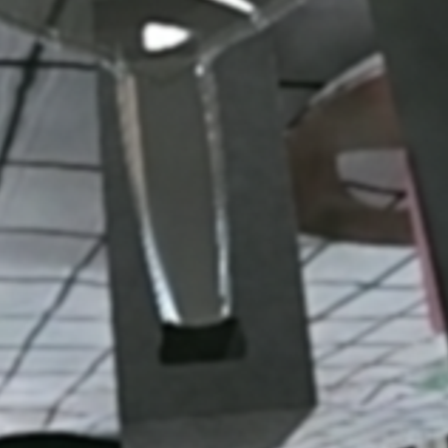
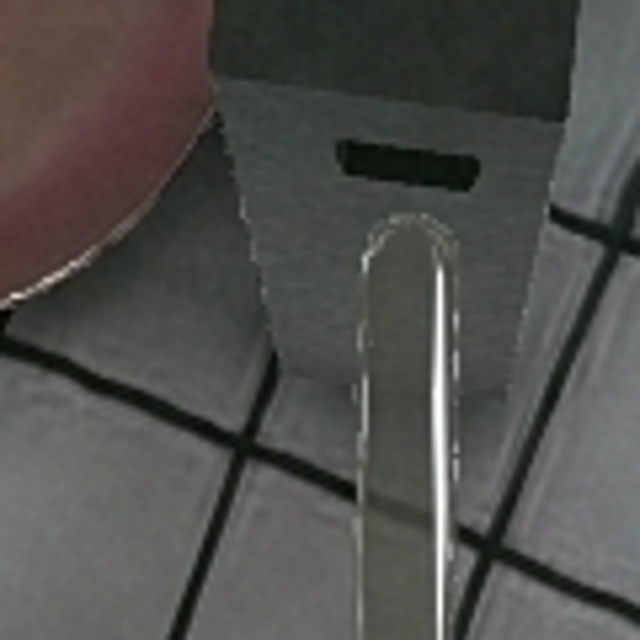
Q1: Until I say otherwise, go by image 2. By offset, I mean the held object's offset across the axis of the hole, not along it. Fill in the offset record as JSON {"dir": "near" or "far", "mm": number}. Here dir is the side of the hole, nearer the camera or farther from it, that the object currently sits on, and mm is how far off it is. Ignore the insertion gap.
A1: {"dir": "far", "mm": 3.0}
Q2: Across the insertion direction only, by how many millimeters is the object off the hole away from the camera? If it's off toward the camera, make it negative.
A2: +3.0 mm
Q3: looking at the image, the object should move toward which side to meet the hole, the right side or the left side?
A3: the left side
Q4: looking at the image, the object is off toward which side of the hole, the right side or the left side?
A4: the right side
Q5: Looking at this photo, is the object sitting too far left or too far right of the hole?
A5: It's sitting too far right.
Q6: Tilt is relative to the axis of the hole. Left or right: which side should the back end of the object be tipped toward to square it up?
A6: Left
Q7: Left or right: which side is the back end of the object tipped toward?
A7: Right
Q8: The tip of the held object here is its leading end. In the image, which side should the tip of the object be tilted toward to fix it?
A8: Right
